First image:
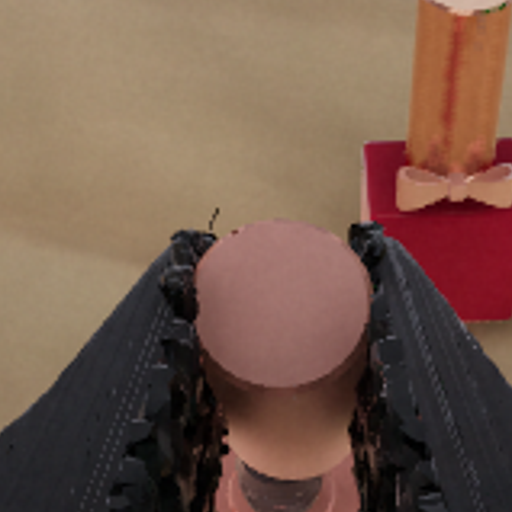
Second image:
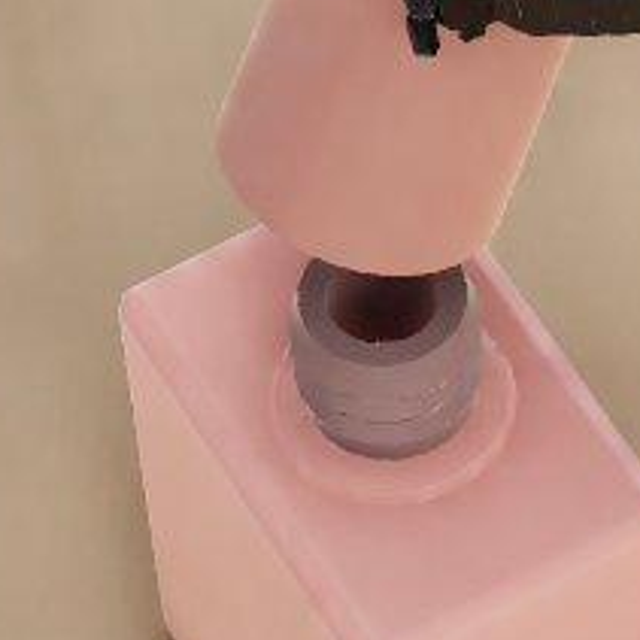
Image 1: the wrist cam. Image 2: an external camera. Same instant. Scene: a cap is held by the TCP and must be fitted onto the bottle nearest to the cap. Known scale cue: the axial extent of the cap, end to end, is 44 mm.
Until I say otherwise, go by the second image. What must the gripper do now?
Swing the cap's back end 20 degrees left and 9 degrees to the near side, pivoting on its leading end. Shift the cap 2 mm to the near side. Then push it straight on.
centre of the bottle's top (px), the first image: (278, 452)
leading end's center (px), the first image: (292, 410)
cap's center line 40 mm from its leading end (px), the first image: (281, 316)
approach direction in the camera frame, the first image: [-0.01, 0.82, 0.57]
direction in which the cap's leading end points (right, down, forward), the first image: [-0.02, 0.55, 0.83]
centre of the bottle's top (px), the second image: (382, 295)
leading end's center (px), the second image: (360, 165)
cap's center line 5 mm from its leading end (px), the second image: (384, 104)
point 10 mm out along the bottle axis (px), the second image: (373, 196)
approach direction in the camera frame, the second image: [0.08, 0.62, 0.78]
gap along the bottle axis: 10 mm
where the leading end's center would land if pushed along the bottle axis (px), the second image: (370, 269)
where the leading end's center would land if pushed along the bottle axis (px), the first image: (294, 454)

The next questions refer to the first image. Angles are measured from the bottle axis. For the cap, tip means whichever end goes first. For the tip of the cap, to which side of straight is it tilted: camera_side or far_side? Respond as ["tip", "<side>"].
["tip", "far_side"]

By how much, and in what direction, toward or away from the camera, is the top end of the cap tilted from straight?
22° toward the camera
